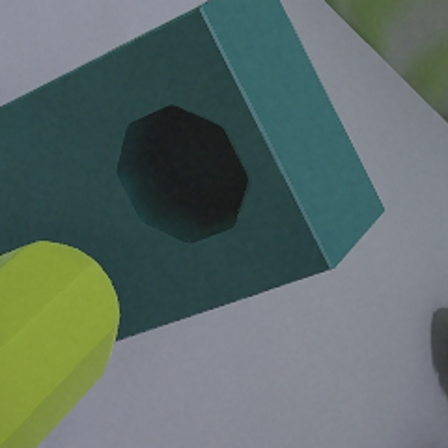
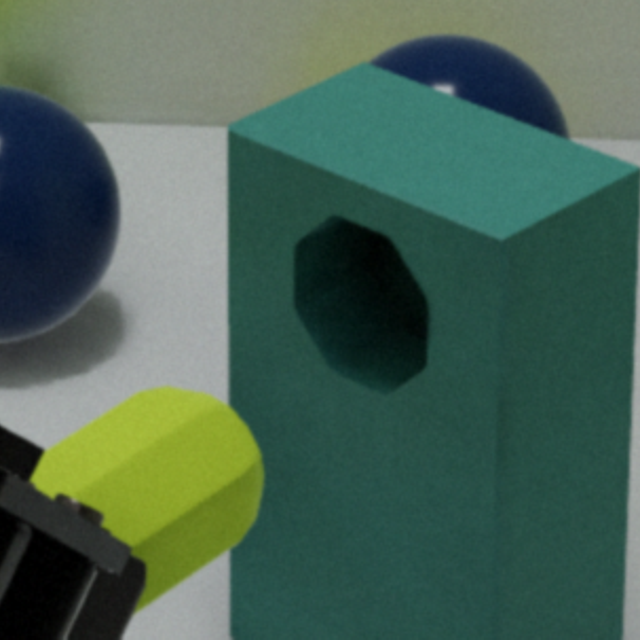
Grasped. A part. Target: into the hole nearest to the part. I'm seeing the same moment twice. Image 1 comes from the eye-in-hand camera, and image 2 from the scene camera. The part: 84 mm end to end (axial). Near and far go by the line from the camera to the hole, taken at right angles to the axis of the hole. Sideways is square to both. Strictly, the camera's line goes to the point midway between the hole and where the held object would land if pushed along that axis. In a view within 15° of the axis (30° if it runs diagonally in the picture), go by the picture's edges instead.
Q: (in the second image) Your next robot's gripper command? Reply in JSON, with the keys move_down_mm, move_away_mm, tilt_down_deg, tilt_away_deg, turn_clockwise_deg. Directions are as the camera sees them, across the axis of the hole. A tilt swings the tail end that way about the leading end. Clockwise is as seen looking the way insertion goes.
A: {"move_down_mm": -6.6, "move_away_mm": 0.5, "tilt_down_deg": -4, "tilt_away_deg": 2, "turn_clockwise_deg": 0}
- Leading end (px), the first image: (71, 292)
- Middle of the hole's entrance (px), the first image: (180, 175)
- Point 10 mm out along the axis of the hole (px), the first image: (148, 199)
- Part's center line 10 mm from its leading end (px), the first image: (29, 331)
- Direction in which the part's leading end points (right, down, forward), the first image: [0.49, -0.36, 0.79]
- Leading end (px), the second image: (214, 450)
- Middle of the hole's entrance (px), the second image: (360, 305)
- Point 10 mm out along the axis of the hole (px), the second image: (298, 337)
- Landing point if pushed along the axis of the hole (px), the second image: (390, 357)
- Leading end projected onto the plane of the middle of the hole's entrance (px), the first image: (169, 213)
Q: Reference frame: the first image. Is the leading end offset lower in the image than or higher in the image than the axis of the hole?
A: Lower
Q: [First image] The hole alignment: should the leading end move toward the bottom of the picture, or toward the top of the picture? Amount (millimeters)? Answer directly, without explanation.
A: Up, 3.4 mm
